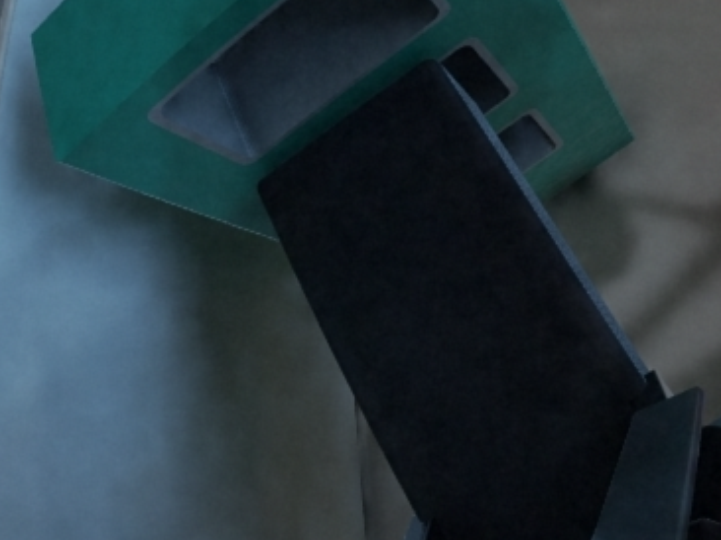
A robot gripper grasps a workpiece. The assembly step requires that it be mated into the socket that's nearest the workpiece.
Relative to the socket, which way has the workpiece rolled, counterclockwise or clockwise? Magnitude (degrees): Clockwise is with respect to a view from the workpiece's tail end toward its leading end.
2° clockwise
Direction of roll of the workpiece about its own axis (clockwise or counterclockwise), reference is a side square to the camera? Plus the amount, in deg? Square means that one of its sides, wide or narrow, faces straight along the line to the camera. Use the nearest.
13° counterclockwise
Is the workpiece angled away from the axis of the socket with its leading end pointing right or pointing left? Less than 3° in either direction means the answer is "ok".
ok
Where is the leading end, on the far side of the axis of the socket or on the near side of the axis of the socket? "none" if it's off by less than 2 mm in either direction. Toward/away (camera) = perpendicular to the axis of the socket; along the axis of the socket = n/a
Near side
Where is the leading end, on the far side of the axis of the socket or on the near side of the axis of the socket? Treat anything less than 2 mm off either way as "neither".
Near side
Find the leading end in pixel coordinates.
[365, 138]
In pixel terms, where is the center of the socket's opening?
[404, 132]
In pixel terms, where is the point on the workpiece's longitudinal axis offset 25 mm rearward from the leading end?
[414, 225]
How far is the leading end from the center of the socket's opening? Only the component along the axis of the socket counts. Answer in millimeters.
0.6 mm
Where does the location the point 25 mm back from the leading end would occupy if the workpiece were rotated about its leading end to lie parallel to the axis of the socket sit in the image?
[413, 225]
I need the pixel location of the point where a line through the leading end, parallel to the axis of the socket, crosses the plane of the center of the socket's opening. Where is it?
[364, 135]
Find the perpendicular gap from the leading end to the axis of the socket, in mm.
11.5
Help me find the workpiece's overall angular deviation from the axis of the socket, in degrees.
1
